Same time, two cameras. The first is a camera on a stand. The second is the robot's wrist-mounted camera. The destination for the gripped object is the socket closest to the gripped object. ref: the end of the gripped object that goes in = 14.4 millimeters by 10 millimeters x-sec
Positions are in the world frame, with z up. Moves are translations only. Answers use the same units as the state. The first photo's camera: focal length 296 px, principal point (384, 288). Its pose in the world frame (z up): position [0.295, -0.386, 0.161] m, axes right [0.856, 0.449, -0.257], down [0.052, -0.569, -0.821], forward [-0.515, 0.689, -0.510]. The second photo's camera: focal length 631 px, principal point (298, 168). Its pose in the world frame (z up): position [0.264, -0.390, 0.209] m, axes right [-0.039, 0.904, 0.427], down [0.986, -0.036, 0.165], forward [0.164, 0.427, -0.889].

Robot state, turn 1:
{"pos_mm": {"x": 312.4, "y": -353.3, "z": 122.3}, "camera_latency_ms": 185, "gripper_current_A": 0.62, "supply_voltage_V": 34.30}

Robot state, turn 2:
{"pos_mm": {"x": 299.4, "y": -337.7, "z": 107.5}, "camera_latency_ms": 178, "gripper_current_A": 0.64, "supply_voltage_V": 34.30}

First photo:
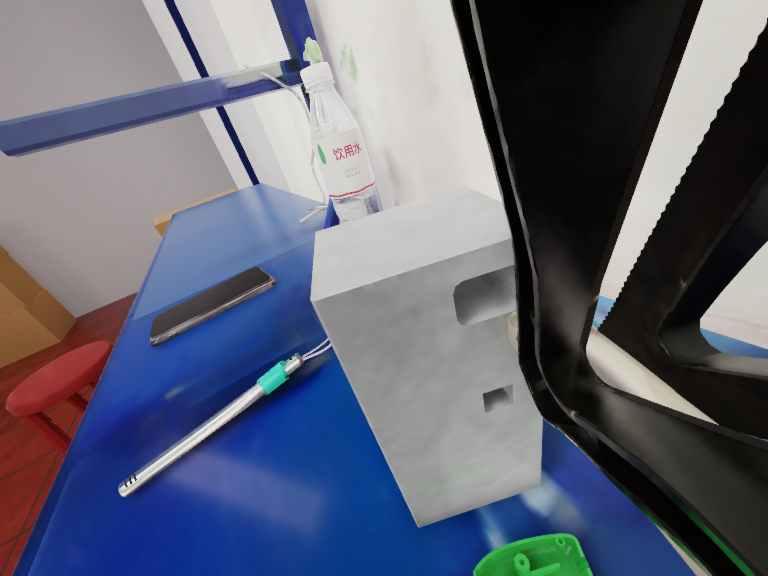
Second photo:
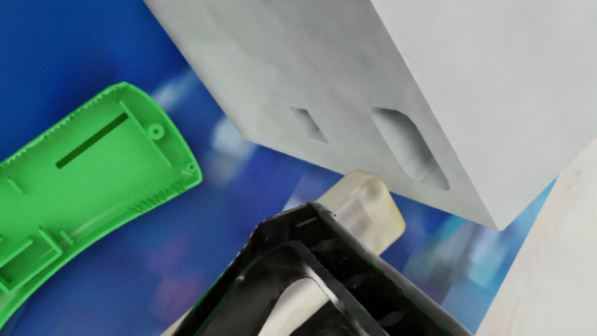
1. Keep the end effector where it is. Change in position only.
{"x": 0.0, "y": 0.0, "z": 0.0}
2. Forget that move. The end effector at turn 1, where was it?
{"x": 312.4, "y": -353.3, "z": 122.3}
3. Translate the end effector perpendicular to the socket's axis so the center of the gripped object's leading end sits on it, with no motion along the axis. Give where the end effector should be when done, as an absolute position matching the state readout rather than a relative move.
{"x": 293.8, "y": -342.1, "z": 113.0}
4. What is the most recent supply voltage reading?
34.30 V
